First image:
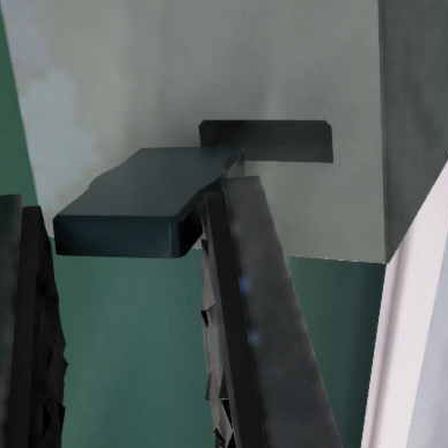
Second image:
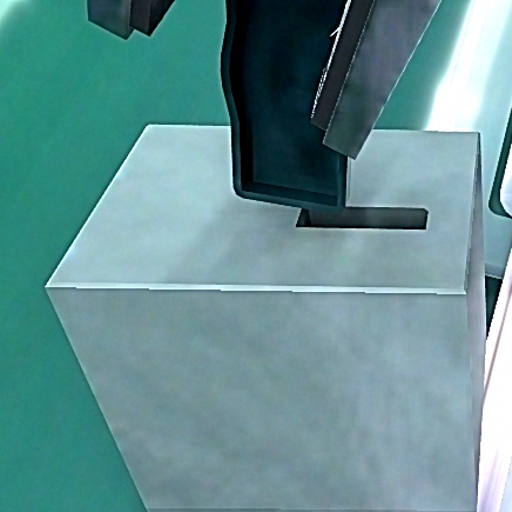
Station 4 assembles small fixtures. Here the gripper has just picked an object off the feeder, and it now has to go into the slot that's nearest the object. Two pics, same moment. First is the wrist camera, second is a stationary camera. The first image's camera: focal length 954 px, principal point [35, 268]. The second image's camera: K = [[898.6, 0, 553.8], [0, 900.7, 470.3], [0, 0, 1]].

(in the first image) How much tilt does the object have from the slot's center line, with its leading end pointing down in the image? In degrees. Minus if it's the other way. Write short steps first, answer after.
Leading end at [191, 161]
30 mm back along its center line: [122, 228]
If it were straight, that would be at [87, 255]
The difference has a component of 33.5 px up in the image
At about 7.68 px/mm, that's 33.5 / 7.68 = 4.4 mm
Its tail end leans asin(4.4 / 30) = 8° that way, so its leading end points down in the image
=> 8
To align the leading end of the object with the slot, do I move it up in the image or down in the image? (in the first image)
up
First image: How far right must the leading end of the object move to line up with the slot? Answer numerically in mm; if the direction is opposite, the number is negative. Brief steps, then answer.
Leading end at [191, 161], slot at [263, 140]
Gap along the axis ≈ 3.8 mm
Pushed straight in, it lands at [202, 152]
Its miss has a component of 59.7 px left
Scale that way ≈ 7.01 px/mm
Offset = 59.7 / 7.01 = 8.5 mm
=> 8.5
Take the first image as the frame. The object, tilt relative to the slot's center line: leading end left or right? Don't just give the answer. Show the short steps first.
Leading end at [191, 161]
30 mm back along its center line: [122, 228]
If it were straight, that would be at [87, 255]
The difference has a component of 32.3 px right
At about 8.13 px/mm, that's 32.3 / 8.13 = 4.0 mm
Its tail end leans asin(4.0 / 30) = 8° that way, so its leading end points left
=> left
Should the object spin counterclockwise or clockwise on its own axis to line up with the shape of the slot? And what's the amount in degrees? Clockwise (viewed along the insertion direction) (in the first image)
counterclockwise, 1°
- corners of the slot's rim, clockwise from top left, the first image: [197, 119], [331, 120], [333, 162], [202, 159]
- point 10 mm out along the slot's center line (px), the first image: [236, 167]
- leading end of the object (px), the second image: [293, 199]
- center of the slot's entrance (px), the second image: [363, 217]
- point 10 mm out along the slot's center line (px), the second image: [354, 152]
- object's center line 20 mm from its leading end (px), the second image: [293, 49]
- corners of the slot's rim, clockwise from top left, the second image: [302, 205], [428, 208], [425, 229], [295, 227]
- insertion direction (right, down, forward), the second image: [-0.03, 0.69, 0.73]
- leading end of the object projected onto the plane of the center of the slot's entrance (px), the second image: [297, 223]
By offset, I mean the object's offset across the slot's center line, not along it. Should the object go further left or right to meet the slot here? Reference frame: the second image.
right
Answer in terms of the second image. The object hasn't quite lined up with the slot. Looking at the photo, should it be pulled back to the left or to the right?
It should be pulled back to the right.
